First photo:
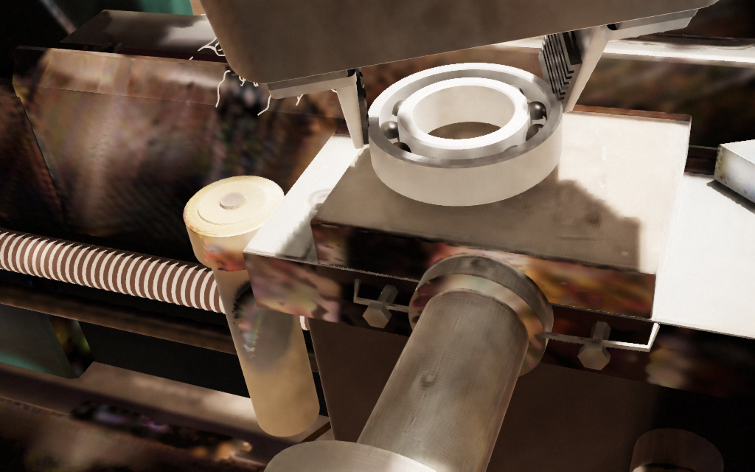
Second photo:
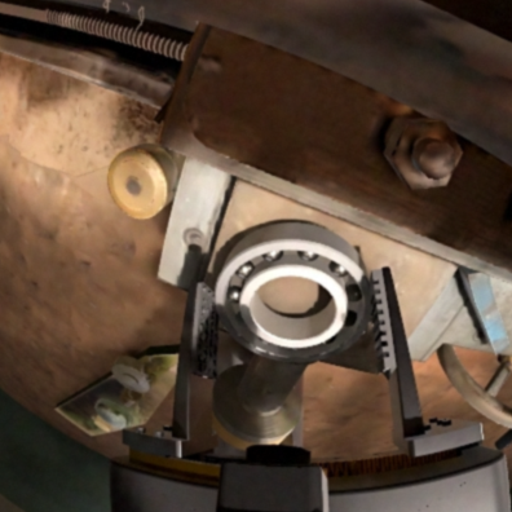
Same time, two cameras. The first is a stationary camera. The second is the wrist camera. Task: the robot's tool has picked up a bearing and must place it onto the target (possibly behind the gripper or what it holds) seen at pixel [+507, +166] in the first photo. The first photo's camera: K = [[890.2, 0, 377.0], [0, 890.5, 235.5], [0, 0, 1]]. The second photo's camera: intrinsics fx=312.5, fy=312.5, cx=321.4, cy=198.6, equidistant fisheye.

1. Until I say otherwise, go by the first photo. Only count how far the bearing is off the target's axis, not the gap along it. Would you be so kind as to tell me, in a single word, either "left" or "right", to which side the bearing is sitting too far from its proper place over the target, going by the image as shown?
left
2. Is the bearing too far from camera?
Yes
